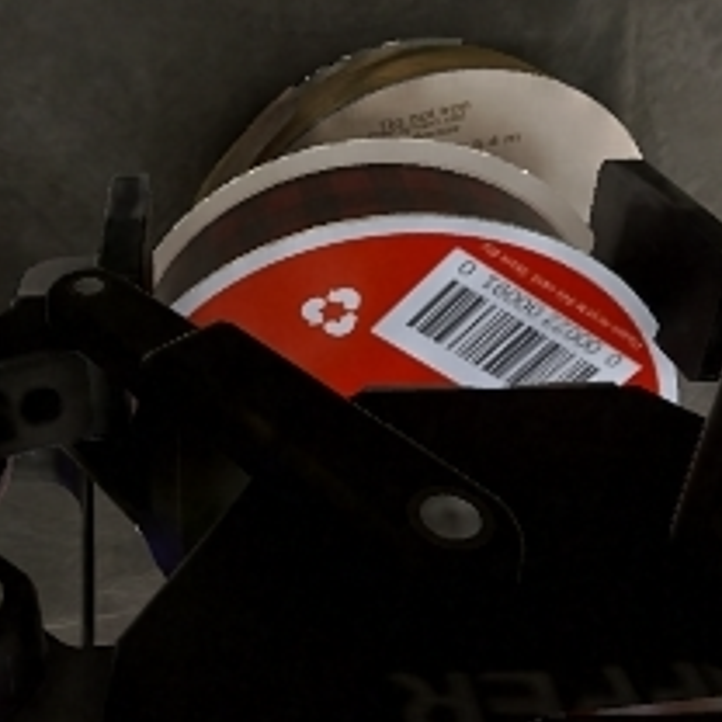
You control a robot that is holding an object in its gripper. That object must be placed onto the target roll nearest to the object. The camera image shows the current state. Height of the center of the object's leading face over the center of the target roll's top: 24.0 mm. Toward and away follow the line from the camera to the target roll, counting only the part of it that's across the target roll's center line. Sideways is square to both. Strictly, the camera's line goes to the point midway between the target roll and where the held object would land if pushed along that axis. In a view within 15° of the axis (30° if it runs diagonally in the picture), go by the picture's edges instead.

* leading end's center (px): [361, 356]
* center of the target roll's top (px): [371, 283]
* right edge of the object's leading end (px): [611, 277]
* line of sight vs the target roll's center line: 42°
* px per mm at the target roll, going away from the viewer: 3.3
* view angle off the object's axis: 42°
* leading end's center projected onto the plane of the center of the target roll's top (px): [333, 283]
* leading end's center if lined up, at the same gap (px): [404, 357]
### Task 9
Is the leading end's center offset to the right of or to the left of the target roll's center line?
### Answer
left
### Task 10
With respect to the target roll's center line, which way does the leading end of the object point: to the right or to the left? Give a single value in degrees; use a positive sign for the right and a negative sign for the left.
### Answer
4
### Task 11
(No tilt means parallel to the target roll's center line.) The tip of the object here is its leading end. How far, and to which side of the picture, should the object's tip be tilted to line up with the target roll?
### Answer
4° to the left
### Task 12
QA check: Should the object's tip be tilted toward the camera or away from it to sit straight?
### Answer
The tip should be tilted 5° toward the camera.
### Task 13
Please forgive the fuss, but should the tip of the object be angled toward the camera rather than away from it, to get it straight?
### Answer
Yes
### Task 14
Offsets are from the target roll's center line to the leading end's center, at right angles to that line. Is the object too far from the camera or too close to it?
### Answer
Too close to the camera, by 4 mm.
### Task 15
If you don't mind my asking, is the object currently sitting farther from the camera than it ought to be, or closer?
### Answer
closer
